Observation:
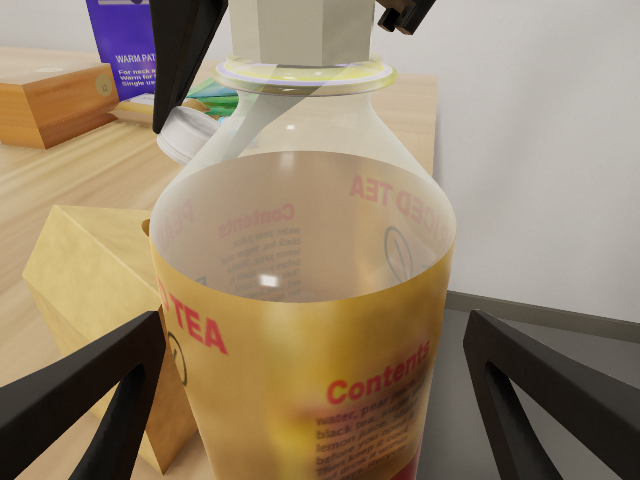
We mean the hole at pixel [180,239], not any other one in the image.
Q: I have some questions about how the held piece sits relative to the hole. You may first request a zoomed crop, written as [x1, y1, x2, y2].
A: [40, 90, 270, 320]
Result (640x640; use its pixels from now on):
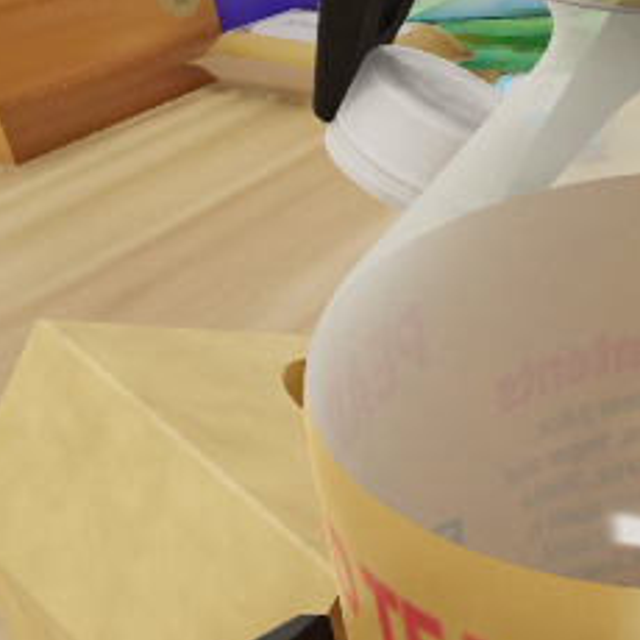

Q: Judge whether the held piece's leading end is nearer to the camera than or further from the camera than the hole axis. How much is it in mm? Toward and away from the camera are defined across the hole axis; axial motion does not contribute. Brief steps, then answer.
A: Leading end at (416, 176), hole at (390, 416)
Gap along the axis ≈ 31.7 mm
Pushed straight in, it lands at (332, 339)
Its miss has a component of 45.1 px further from the camera
Scale that way ≈ 2.11 px/mm
Offset = 45.1 / 2.11 = 21.4 mm
=> Further, 21.4 mm

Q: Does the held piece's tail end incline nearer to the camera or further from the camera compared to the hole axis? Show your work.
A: If it were straight, the held piece would be seen about 80° from end-on
It's seen about 67° from end-on
Its tail end leans 80 - 67 = 13° nearer to the camera, so its leading end points further from the camera
=> Nearer
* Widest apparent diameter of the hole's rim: 226 px
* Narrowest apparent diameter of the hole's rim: 79 px
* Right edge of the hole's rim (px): (490, 462)
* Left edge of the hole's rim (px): (284, 367)
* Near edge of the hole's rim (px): (374, 456)
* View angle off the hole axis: 69°
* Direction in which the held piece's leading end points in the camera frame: [-0.54, 0.74, 0.41]
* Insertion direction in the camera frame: [-0.52, 0.83, 0.20]
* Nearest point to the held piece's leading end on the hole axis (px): (484, 242)
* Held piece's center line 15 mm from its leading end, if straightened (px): (457, 96)
